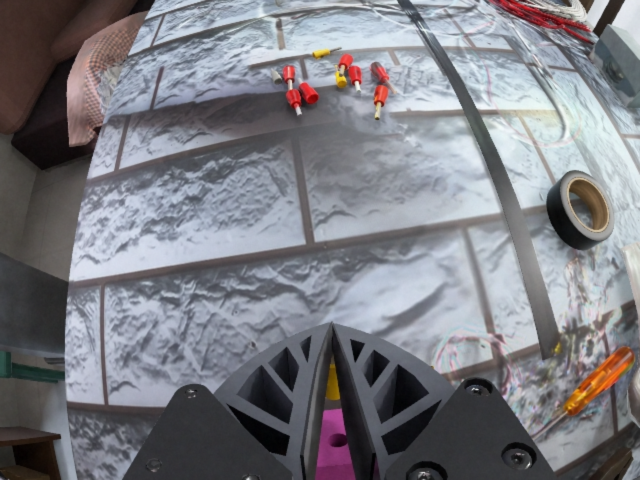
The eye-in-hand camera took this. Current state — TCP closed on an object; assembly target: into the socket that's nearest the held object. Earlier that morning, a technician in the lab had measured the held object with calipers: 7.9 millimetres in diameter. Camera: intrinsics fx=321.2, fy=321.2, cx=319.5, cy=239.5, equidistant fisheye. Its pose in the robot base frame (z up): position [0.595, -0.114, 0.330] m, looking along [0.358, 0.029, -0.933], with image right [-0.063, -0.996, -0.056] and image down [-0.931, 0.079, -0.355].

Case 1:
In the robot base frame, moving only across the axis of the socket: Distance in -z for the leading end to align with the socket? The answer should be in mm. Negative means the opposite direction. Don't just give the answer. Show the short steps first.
Move right ≈ -0.1 mm, along [0.01, -1.00, -0.02]
Move away from the camera ≈ -4.5 mm, along [0.49, 0.02, -0.87]
z: -0.1 × -0.02 + -4.5 × -0.87 = 3.9 mm
So: -3.9
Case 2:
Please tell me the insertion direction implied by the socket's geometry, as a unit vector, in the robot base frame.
[-0.87, 0.00, -0.49]
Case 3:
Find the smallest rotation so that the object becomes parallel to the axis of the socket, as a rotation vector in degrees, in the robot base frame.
[0, 4, 1]
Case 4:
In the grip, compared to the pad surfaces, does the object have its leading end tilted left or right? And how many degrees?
2 degrees right
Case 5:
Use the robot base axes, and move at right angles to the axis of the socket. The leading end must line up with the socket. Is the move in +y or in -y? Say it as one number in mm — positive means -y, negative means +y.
0.0
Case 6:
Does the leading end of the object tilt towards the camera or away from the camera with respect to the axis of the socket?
Away
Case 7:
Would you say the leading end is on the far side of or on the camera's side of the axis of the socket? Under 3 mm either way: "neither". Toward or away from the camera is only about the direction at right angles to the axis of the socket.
Far side
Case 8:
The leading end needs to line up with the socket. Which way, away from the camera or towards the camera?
Towards
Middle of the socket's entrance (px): (338, 440)
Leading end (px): (334, 394)
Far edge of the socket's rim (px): (337, 433)
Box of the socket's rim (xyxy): [327, 433, 348, 447]
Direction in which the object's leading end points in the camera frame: [0.07, 0.98, 0.21]
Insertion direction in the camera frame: [0.08, 0.99, 0.15]
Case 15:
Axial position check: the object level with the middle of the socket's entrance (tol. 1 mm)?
No
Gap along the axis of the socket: 22.4 mm
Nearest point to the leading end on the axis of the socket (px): (334, 400)
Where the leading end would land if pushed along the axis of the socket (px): (337, 433)
